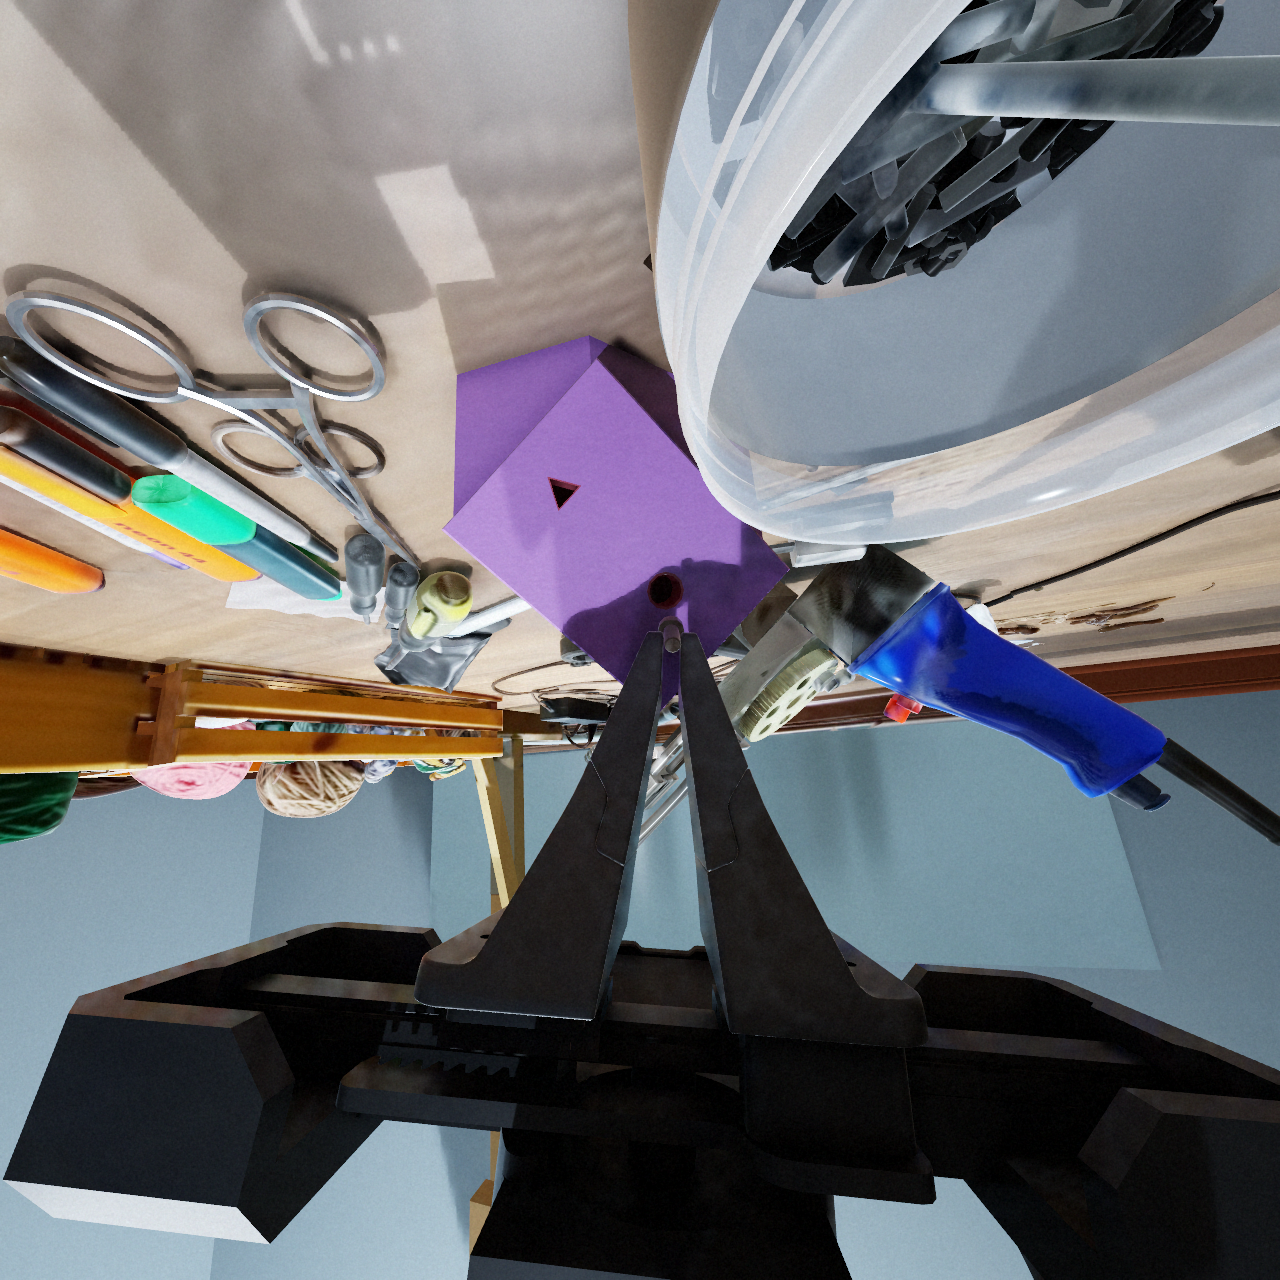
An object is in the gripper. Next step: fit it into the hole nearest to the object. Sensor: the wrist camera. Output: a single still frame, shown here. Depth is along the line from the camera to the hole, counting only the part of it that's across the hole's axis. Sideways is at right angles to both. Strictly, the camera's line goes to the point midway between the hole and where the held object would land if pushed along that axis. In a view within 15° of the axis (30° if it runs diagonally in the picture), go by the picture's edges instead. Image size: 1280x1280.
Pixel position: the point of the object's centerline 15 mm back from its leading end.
(672, 643)
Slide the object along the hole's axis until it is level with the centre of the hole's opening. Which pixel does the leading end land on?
(661, 621)
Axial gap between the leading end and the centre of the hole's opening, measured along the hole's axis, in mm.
Unclear from nearly end-on: roughly 6 to 21 mm. A look from the side would help.
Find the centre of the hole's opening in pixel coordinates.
(665, 590)
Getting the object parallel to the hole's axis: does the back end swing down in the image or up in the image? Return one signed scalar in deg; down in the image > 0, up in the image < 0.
-11
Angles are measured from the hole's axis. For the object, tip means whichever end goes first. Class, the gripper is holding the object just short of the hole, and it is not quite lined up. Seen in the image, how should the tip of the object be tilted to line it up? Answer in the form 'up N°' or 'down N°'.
down 11°
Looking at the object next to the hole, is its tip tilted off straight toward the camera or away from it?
Its tip is tilted off away from the camera.
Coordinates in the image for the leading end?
(670, 627)
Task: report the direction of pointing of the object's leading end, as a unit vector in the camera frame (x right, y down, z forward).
[0.03, -0.28, 0.96]
